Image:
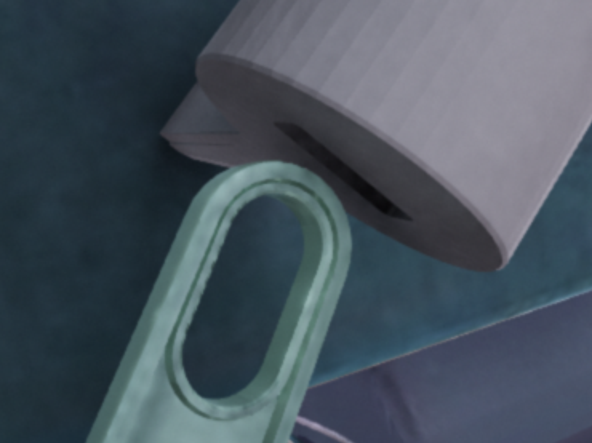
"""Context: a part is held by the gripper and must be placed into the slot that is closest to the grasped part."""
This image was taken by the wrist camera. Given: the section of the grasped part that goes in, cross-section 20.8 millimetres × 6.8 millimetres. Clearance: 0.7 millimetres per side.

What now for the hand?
Swing the part's tail end 12° left and 2° farther from the camera, pivoting on its leading end. Roll it 2° clockwise, as seen from its tail end. Shift the part 5 mm right and 8 mm farther from the camera. Then push it straight in.
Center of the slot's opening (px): (343, 172)
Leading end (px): (297, 169)
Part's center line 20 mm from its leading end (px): (236, 323)
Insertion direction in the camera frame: [0.54, -0.81, 0.21]
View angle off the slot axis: 77°
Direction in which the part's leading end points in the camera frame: [0.35, -0.90, 0.25]
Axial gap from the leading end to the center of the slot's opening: 5 mm
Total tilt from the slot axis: 12°
